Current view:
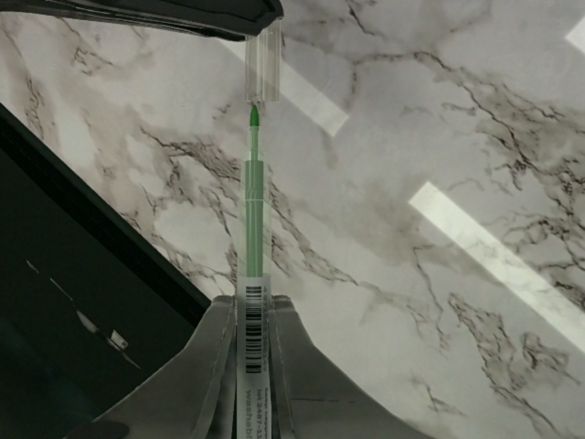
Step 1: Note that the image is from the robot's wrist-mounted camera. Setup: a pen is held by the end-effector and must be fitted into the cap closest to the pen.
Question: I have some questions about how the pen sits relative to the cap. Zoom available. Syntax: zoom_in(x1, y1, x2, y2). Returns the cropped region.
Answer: zoom_in(210, 90, 320, 200)
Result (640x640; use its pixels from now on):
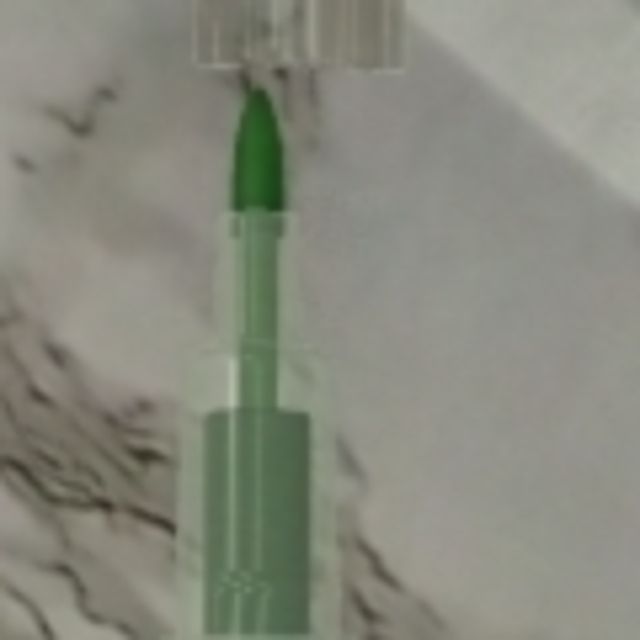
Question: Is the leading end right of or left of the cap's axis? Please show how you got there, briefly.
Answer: Leading end at [258, 86], cap at [300, 67]
Gap along the axis ≈ 1.0 mm
Pushed straight in, it lands at [259, 64]
Its miss has a component of 41.9 px left
Scale that way ≈ 20.46 px/mm
Offset = 41.9 / 20.46 = 2.0 mm
Final answer: Left
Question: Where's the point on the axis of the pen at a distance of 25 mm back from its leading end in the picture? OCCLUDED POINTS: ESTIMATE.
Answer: [258, 598]
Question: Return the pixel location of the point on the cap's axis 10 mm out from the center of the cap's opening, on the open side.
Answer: [297, 269]
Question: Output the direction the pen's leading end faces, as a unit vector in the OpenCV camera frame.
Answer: [0.00, -1.00, -0.03]
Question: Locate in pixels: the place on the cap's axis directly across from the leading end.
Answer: [300, 87]
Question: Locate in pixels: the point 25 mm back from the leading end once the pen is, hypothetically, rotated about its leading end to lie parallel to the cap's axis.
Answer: [252, 591]
